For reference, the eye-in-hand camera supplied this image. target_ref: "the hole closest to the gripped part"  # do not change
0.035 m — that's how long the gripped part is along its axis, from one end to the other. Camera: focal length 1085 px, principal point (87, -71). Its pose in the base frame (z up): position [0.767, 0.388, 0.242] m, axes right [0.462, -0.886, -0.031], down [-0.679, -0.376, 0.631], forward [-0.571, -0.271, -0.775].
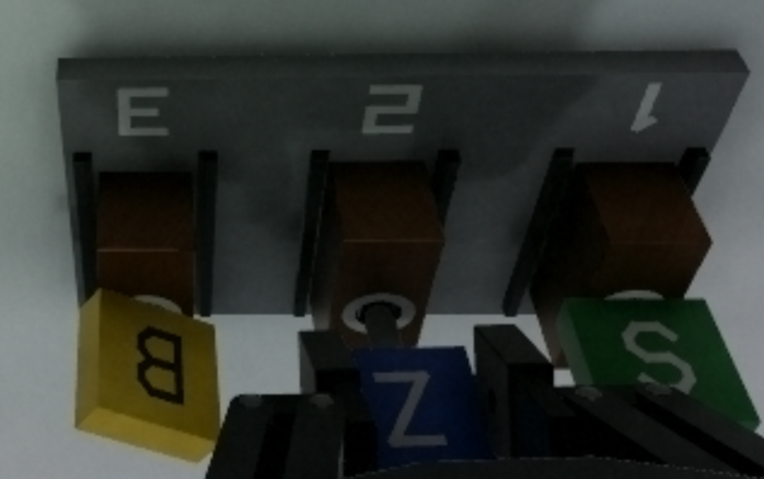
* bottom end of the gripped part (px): (377, 311)
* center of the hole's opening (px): (378, 313)
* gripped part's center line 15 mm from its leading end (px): (395, 381)
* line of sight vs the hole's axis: 59 degrees
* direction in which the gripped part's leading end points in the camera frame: [0.00, -0.56, 0.83]

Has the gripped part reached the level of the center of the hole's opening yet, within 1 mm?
yes
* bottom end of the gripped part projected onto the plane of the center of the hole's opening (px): (376, 308)

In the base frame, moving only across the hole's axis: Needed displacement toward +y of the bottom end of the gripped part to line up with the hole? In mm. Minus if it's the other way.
-2

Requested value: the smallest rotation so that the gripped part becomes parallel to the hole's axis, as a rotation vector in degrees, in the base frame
[1, -5, 0]

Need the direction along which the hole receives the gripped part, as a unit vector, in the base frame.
[0.00, 0.00, -1.00]

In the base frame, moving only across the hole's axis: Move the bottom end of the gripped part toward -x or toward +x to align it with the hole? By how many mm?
1 mm -x

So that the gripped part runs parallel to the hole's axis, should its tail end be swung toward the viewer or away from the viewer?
away

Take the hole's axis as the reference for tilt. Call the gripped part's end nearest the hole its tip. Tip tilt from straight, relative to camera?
4° away from the camera.

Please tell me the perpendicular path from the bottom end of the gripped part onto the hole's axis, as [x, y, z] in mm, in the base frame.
[-1.4, -1.5, 0.0]

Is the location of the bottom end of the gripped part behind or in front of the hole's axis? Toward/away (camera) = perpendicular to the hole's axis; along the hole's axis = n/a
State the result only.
in front
